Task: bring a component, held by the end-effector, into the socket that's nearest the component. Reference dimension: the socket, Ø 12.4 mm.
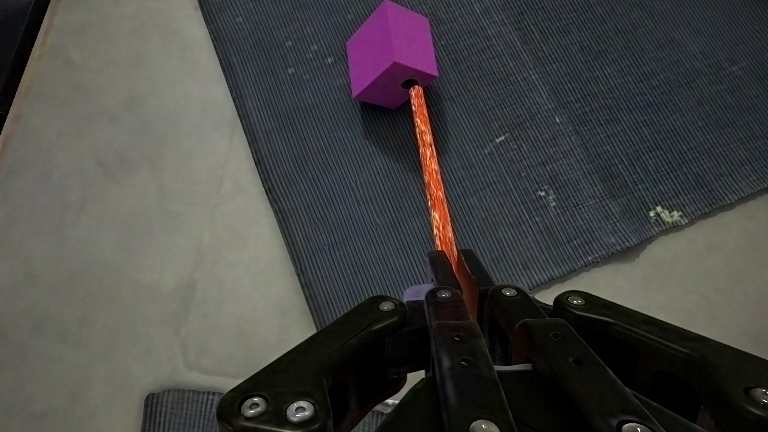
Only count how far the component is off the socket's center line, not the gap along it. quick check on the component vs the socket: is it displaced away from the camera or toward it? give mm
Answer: toward the camera, 5.5 mm

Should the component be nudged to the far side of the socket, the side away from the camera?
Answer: Yes

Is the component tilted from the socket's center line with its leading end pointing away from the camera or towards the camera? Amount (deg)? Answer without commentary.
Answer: 28° away

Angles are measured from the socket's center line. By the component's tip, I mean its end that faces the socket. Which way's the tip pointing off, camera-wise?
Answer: Away from the camera.
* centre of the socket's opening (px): (409, 84)
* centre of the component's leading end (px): (415, 91)
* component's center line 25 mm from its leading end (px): (420, 113)
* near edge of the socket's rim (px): (408, 79)
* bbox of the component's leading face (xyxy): [409, 85, 422, 96]
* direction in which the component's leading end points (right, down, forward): [-0.05, -0.75, 0.66]
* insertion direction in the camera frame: [-0.12, -0.97, 0.23]
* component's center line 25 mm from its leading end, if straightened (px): (421, 126)
